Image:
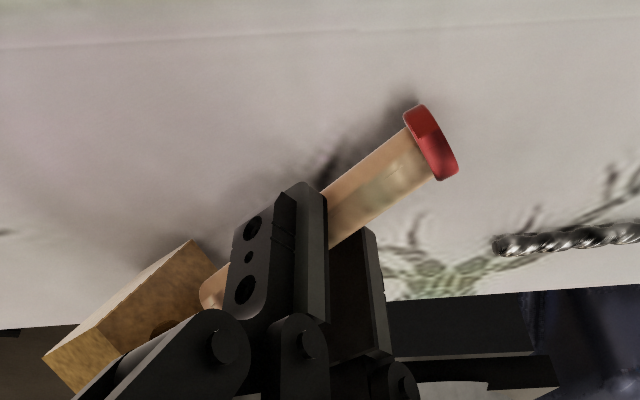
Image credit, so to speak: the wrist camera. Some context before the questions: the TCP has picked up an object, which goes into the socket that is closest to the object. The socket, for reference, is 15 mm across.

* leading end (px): (216, 300)
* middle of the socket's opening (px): (173, 346)
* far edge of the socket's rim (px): (193, 335)
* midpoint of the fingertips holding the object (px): (313, 242)
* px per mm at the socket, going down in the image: 3.6
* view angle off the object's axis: 48°
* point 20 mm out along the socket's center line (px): (216, 326)
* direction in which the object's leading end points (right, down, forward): [-0.73, 0.55, 0.40]
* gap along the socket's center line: 6.6 mm
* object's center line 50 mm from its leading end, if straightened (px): (340, 237)
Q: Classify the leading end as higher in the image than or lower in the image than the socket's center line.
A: higher
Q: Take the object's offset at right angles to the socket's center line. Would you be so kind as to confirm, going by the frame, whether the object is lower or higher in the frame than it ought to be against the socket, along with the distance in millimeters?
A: Higher, 6.5 mm
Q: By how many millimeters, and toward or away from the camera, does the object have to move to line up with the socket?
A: 15.2 mm toward the camera.
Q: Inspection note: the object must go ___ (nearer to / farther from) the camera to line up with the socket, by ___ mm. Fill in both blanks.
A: Nearer to, 15.2 mm
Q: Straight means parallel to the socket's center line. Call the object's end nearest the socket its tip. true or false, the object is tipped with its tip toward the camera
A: true
